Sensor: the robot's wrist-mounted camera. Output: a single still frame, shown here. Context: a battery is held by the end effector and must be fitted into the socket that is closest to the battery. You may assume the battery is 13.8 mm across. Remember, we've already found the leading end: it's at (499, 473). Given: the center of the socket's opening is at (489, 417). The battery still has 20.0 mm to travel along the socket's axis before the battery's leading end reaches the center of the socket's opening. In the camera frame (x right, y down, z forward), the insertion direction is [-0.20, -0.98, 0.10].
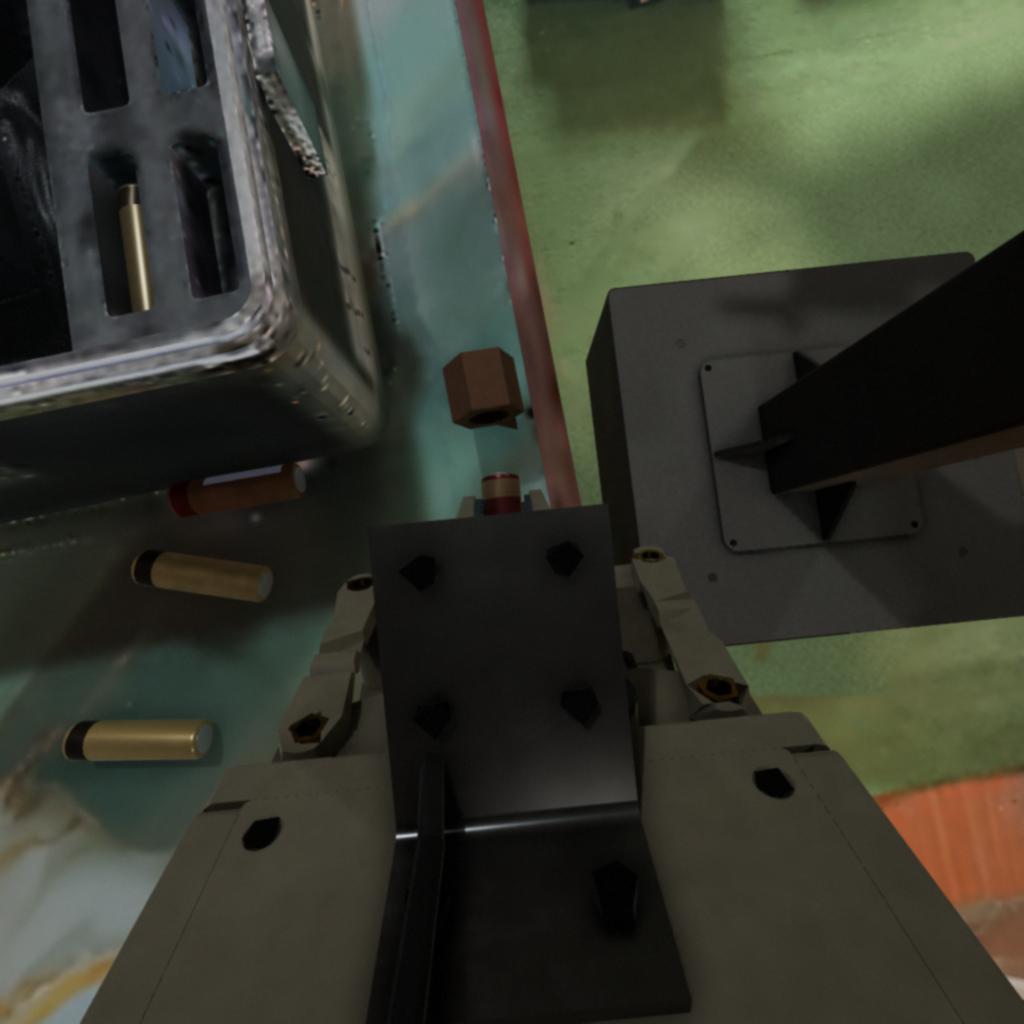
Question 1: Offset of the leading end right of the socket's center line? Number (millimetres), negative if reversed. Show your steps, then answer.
Leading end at (499, 473), socket at (489, 417)
Gap along the axis ≈ 20.0 mm
Pushed straight in, it lands at (488, 420)
Its miss has a component of 0.7 px left
Scale that way ≈ 2.75 px/mm
Offset = 0.7 / 2.75 = 0.3 mm
Final answer: -0.3
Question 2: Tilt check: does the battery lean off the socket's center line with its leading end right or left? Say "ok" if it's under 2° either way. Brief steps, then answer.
Leading end at (499, 473)
10 mm back along its center line: (502, 500)
If it were straight, that would be at (504, 499)
The difference has a component of 2.8 px left
At about 2.77 px/mm, that's 2.8 / 2.77 = 1.0 mm
Its rear end leans asin(1.0 / 10) = 6° that way, so its leading end points right
Final answer: Right
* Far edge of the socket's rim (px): (490, 423)
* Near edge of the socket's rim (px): (487, 411)
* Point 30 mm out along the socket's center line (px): (505, 498)
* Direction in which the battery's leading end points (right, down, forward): [-0.09, -0.99, 0.09]
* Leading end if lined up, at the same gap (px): (499, 471)
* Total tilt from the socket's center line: 6°
